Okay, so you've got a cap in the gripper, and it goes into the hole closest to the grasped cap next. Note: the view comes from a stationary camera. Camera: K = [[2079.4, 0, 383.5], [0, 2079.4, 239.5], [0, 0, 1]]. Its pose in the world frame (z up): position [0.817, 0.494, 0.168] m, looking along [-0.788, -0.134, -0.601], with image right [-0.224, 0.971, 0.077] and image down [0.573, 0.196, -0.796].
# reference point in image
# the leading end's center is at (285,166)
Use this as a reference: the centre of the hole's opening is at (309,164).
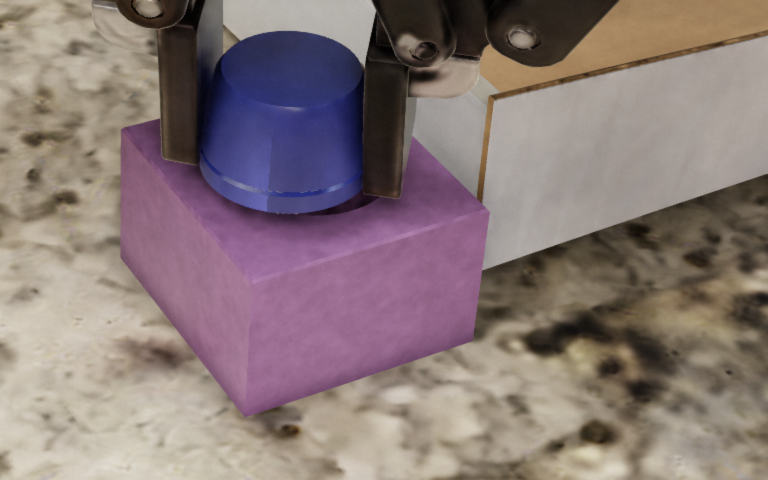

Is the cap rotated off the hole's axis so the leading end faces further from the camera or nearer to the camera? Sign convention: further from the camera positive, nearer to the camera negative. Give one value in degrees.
1
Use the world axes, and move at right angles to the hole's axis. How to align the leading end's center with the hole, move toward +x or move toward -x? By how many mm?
-x, 12.5 mm
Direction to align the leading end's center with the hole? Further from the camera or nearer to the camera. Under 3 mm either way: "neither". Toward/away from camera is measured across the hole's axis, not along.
Further
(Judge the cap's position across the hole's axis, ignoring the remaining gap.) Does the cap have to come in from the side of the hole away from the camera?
No
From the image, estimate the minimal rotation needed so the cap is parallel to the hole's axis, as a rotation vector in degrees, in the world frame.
[0, -1, 0]
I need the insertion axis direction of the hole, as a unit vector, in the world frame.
[0.00, 0.00, -1.00]
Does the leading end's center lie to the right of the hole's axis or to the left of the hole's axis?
Left
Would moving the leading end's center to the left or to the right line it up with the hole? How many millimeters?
Right, 4.4 mm
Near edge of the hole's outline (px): (306,216)
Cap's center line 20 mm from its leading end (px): (290,75)
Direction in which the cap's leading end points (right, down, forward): [-0.07, 0.79, 0.61]
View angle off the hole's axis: 55 degrees
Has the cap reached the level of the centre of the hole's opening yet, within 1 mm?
No
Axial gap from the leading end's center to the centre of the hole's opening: 7.6 mm
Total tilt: 1 degree
